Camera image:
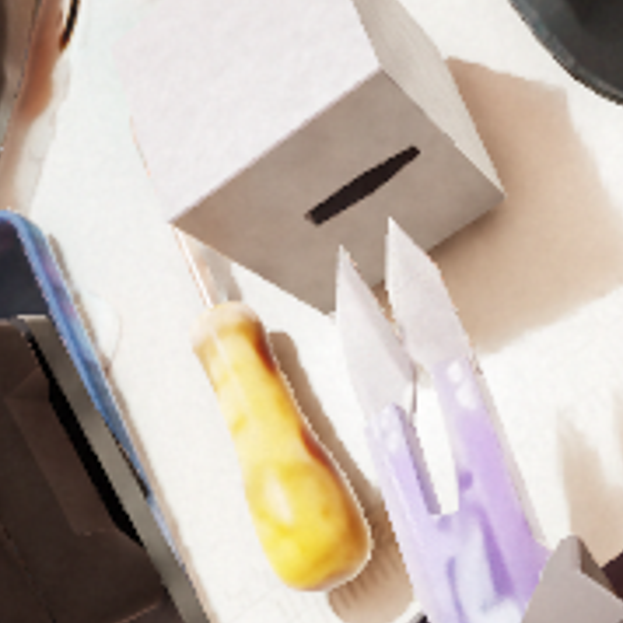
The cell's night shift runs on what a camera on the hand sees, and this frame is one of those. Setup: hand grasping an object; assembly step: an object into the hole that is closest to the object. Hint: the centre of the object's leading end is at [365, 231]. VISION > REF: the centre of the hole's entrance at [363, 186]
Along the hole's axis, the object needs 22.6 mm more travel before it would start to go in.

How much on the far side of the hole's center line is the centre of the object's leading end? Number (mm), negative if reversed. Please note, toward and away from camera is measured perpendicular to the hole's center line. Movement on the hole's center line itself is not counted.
-16
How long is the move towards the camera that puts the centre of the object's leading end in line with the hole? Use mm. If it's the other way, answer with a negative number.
-16
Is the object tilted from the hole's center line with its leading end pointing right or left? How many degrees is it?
right, 2°
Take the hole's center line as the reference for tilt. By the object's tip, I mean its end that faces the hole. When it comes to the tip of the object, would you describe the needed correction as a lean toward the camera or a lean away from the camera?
Away
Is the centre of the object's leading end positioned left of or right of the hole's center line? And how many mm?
left, 3 mm
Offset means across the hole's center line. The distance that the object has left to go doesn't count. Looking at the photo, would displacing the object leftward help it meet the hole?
No
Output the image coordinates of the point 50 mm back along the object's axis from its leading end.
[440, 448]
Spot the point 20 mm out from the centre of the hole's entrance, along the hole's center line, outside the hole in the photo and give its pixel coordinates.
[391, 257]
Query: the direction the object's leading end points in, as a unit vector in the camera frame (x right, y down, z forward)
[-0.32, -0.90, 0.28]
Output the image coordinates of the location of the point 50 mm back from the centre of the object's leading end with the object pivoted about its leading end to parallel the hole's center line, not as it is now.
[447, 440]
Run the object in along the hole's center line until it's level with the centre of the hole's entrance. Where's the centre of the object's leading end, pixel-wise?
[331, 147]
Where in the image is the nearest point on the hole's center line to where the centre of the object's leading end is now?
[395, 266]
